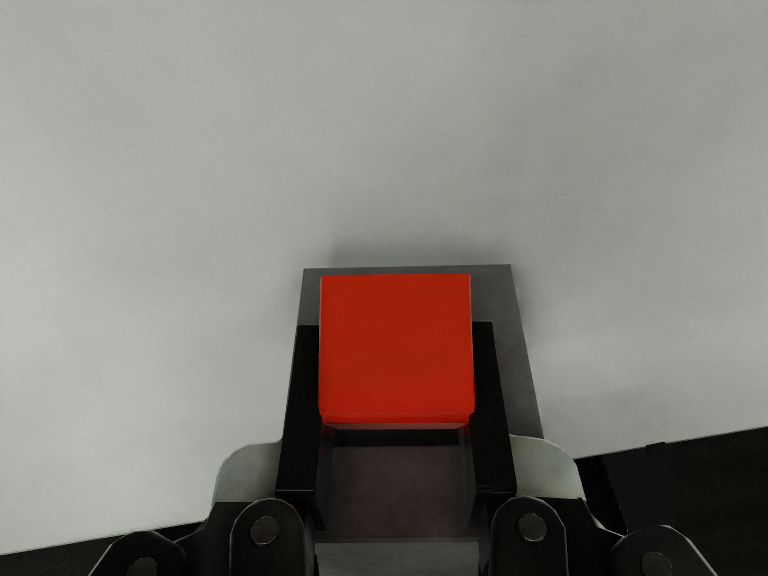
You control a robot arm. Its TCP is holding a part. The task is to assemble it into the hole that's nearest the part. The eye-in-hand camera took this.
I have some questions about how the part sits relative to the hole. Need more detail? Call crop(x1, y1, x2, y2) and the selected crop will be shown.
crop(230, 170, 550, 490)
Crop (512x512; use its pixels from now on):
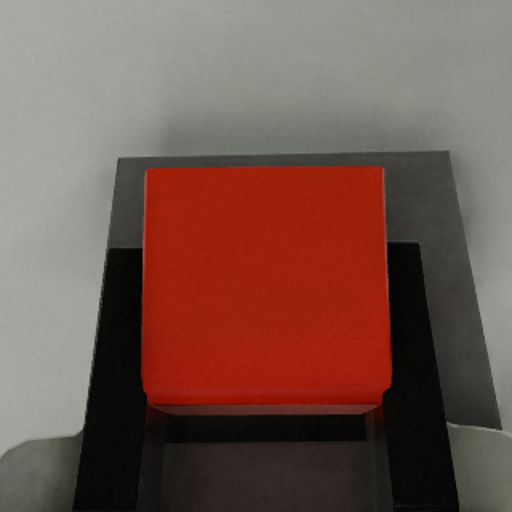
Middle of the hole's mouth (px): (264, 337)
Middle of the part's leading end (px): (266, 315)
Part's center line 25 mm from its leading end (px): (266, 287)
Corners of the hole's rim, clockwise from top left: (157, 249), (370, 246), (391, 440), (141, 443)
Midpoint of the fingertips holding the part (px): (264, 283)
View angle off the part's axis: 8°
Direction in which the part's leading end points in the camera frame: [0.02, 0.27, 0.96]
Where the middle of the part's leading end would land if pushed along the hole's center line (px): (266, 340)
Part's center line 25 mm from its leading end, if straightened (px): (262, 210)
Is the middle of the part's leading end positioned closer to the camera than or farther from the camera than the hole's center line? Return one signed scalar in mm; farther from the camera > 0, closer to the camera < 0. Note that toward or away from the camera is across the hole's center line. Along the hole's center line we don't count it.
-1
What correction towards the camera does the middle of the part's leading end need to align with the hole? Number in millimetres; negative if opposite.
-1
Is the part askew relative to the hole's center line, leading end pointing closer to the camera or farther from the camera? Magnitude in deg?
Farther, 25°
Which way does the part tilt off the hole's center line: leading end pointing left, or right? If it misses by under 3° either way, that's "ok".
ok
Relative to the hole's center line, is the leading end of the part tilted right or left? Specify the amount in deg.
0°
